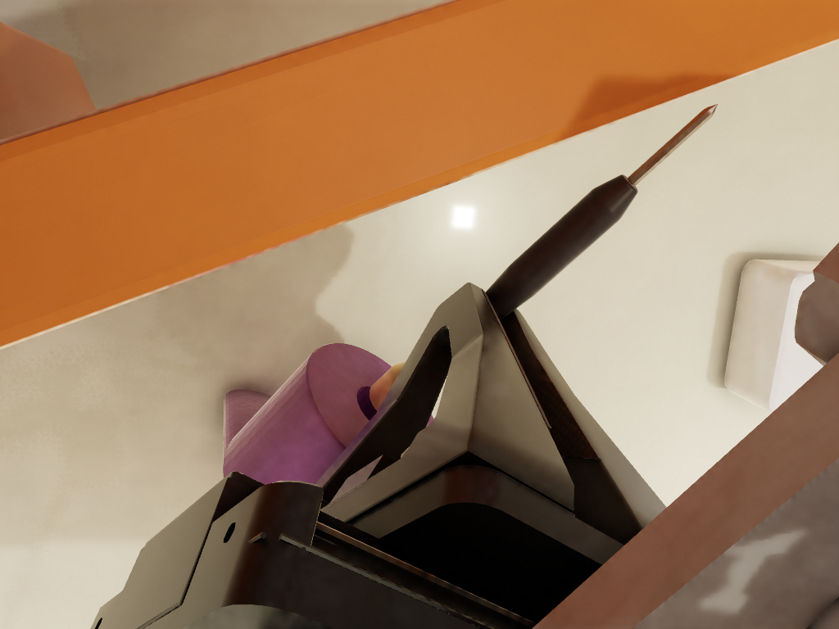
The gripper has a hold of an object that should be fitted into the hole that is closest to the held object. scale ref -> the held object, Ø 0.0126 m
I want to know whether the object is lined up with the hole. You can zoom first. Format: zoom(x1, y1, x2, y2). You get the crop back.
zoom(330, 360, 430, 460)
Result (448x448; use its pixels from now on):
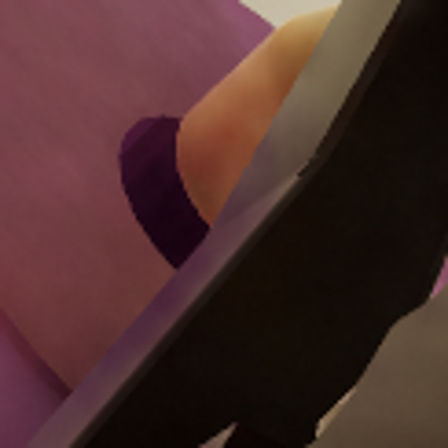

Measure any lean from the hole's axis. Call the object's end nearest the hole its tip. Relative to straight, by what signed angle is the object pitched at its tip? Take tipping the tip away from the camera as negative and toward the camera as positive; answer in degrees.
-6°

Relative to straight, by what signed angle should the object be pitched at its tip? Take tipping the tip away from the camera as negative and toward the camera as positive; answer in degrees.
+6°

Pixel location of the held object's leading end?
[244, 195]

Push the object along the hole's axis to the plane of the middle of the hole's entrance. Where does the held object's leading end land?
[239, 200]

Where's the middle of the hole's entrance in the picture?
[219, 216]

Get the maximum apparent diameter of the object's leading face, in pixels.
198

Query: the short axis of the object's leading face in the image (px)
120

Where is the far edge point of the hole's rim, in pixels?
[265, 172]

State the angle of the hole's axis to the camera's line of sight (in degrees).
59

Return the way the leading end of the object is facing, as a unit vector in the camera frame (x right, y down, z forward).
[-0.63, 0.61, 0.49]

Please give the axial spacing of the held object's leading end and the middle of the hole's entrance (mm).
0.5
